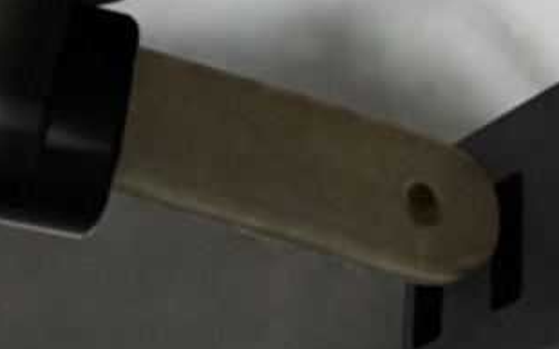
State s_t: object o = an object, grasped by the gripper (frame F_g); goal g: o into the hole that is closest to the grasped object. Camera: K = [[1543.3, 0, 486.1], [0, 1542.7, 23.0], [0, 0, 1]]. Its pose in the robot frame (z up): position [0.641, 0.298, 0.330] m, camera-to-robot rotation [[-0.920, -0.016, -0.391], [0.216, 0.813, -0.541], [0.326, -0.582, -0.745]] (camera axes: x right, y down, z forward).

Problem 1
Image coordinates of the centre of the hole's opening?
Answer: (506, 239)
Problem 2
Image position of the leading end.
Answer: (491, 229)
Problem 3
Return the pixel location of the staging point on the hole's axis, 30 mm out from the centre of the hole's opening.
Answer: (392, 182)
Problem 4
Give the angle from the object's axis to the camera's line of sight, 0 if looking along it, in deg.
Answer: 61.5°
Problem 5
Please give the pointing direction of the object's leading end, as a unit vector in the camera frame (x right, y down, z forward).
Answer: [0.84, 0.31, 0.44]
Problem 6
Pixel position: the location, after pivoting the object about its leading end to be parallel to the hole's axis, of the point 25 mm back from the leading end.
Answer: (394, 181)
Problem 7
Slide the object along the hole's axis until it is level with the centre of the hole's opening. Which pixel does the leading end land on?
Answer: (508, 238)
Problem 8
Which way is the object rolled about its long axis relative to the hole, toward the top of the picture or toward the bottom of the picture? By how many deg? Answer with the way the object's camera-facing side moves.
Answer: down, 4.5°
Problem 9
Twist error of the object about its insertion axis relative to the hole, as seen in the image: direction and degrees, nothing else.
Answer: clockwise 4.5°
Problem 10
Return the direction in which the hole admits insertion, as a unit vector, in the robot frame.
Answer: [-0.88, 0.23, -0.41]
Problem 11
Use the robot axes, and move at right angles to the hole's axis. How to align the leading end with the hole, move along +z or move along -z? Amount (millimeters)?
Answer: -z, 0.4 mm
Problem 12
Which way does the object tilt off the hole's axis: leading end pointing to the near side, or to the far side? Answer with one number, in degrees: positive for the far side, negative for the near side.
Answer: -6.9
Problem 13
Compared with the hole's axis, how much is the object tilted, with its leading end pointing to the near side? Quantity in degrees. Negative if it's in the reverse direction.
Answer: 6.9
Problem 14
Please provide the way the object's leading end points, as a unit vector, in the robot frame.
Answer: [-0.95, 0.20, -0.23]
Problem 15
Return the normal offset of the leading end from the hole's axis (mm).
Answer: 0.4 mm
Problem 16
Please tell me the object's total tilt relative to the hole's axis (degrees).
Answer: 11.0°
